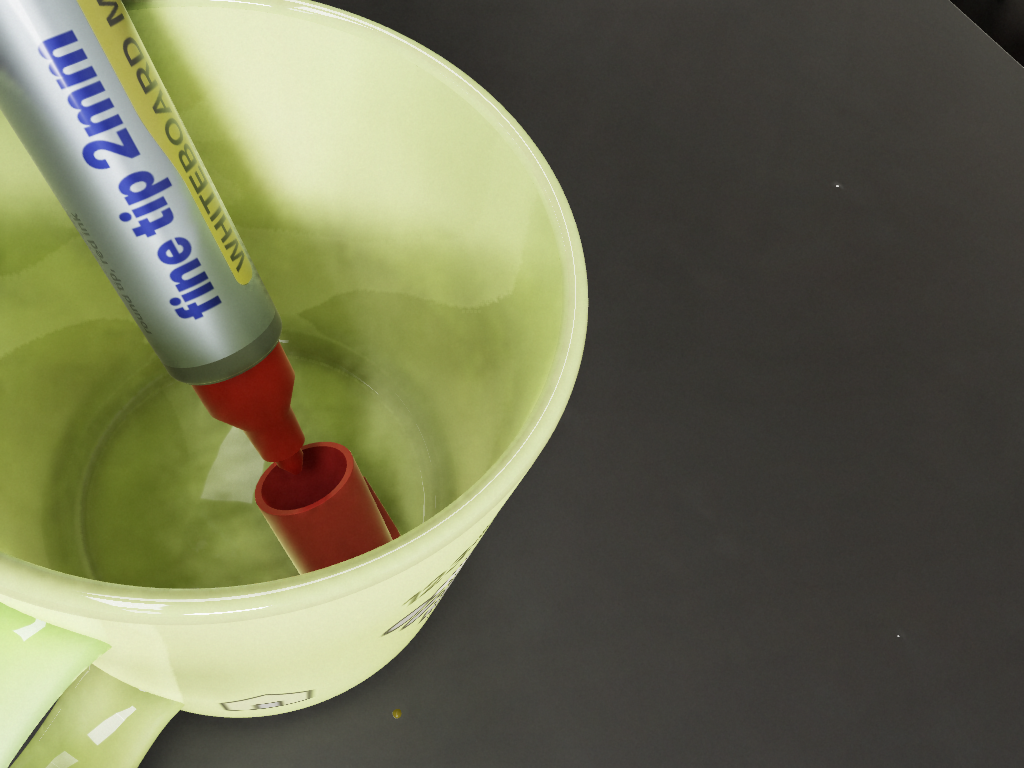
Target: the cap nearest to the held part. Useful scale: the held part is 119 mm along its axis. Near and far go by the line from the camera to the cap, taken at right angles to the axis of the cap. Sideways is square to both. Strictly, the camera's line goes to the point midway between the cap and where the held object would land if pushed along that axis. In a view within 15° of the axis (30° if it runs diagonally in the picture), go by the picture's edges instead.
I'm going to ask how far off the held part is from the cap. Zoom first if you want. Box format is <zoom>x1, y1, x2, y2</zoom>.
<zoom>180, 310, 440, 570</zoom>
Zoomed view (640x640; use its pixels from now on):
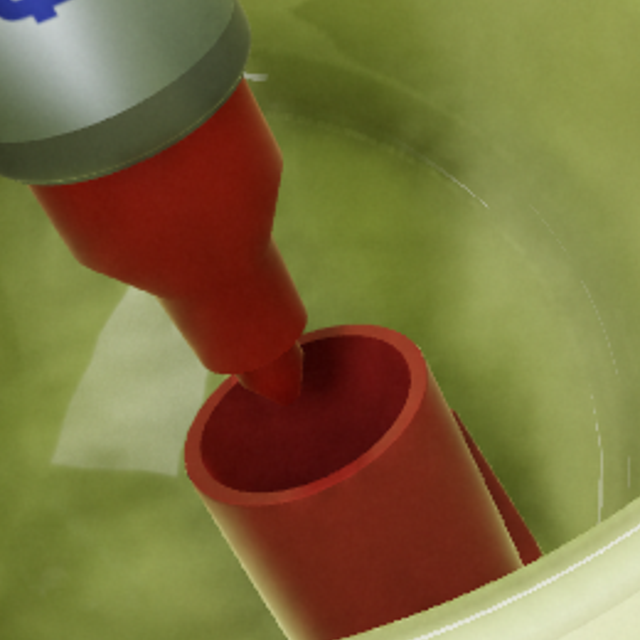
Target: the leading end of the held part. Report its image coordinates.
(290, 400)
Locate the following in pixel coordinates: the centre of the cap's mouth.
(305, 410)
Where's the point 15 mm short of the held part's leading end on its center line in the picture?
(198, 236)
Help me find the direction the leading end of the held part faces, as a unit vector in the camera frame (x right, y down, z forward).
[0.24, 0.76, 0.60]
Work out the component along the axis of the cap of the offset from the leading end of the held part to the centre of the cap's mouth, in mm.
1.3
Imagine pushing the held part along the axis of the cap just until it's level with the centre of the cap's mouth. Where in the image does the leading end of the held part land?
(297, 413)
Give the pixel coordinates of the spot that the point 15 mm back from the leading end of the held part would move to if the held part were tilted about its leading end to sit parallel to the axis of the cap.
(199, 234)
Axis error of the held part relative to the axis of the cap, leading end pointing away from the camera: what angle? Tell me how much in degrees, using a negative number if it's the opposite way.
1
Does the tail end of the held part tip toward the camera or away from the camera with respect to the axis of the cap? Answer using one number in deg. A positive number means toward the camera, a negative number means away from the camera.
1
